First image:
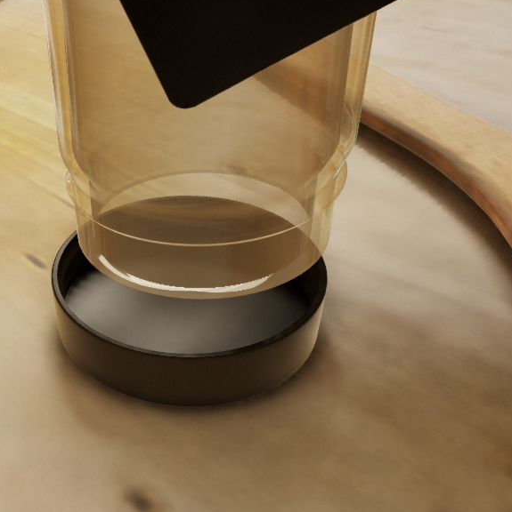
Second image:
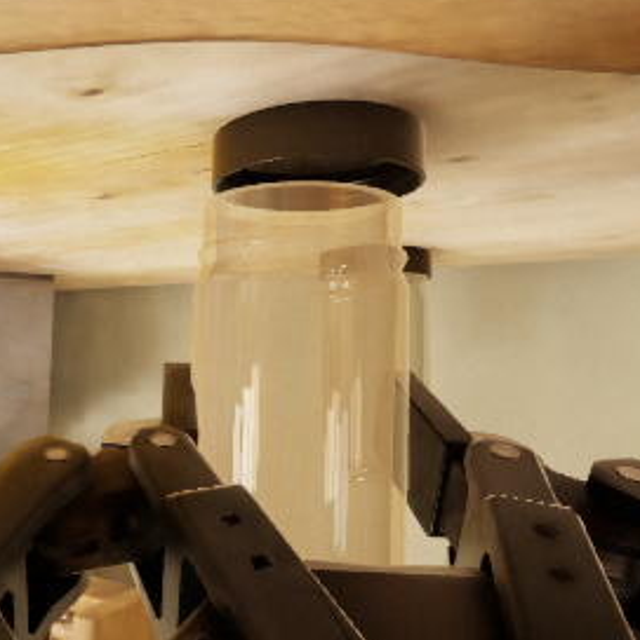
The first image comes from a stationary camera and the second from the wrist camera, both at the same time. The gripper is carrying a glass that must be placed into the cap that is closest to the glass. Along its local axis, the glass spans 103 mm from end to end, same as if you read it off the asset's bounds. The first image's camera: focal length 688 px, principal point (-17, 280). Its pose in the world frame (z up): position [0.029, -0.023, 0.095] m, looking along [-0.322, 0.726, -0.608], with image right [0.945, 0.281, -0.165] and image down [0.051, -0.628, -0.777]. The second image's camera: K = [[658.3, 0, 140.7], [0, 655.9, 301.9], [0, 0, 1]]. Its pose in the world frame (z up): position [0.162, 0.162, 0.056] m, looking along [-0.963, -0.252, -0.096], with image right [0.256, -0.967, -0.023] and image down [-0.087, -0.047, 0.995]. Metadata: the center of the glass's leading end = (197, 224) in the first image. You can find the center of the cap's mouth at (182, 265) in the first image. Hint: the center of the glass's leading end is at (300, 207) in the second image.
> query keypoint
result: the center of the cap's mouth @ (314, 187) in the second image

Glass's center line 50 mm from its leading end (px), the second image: (294, 423)
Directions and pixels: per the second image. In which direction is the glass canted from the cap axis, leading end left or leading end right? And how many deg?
Right, 1 degree
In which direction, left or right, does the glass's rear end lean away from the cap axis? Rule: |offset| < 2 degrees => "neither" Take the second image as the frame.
neither
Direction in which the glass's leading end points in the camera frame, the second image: [0.05, -0.99, 0.09]
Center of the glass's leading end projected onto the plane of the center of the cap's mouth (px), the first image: (196, 249)
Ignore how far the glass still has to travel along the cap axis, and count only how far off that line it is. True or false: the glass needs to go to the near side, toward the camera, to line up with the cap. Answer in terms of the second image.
False
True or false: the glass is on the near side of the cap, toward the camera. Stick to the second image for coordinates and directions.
True
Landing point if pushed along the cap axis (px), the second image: (300, 183)
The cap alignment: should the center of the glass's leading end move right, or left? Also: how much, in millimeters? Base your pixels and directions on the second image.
Right, 3 mm
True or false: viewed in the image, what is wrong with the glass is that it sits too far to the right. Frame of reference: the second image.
False
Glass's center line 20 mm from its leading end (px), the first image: (199, 125)
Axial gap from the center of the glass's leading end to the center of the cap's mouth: 6 mm
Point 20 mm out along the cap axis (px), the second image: (314, 269)
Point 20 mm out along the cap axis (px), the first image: (183, 172)
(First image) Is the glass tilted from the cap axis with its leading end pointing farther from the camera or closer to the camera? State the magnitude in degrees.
Closer, 1 degree
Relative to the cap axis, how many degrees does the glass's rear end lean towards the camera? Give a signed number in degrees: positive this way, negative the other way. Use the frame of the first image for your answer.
-1
